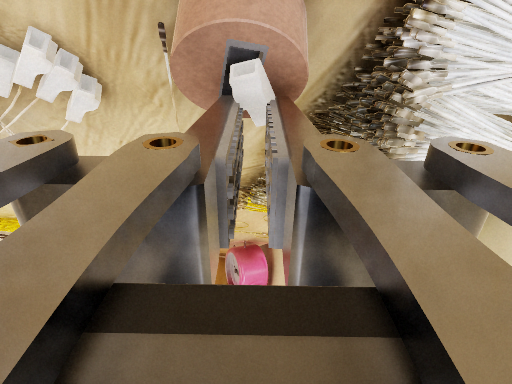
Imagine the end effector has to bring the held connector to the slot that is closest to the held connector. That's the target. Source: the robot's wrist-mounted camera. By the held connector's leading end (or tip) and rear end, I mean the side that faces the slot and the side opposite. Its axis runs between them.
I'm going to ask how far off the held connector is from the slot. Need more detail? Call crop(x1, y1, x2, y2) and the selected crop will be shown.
crop(180, 10, 330, 160)
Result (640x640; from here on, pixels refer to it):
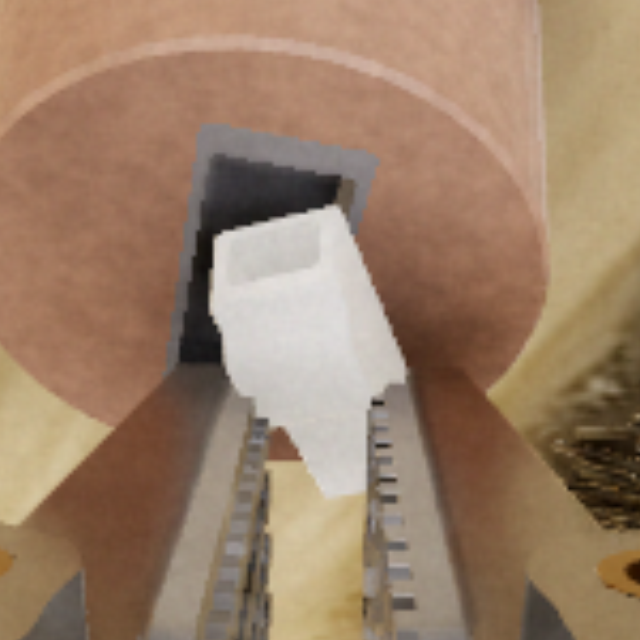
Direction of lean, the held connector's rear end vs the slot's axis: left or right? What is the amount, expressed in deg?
right, 1°
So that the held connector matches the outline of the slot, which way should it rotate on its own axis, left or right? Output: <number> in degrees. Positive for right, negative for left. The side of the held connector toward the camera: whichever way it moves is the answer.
30
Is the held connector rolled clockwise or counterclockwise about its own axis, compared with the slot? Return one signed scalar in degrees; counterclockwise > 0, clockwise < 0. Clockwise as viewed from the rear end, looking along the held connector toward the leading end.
30
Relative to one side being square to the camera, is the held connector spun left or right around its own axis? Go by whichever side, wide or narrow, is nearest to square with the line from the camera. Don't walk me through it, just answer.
left
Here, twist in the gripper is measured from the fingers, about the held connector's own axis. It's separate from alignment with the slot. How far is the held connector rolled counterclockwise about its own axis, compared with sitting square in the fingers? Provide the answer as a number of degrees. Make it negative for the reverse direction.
19
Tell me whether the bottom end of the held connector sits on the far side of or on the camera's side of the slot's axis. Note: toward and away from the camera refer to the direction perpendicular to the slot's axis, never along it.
far side
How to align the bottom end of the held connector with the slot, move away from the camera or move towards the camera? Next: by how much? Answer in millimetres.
towards, 3.0 mm
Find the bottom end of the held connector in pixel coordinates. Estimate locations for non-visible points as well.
(331, 334)
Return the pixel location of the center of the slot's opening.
(255, 298)
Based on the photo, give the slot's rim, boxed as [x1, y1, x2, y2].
[172, 153, 359, 410]
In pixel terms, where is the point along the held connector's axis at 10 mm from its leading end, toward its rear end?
(329, 436)
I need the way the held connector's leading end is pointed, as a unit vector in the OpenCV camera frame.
[0.02, -0.93, 0.35]
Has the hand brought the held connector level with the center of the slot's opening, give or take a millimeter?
yes
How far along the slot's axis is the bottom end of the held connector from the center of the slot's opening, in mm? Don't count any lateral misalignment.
0.6 mm
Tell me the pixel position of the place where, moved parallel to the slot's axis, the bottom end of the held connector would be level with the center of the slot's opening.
(331, 328)
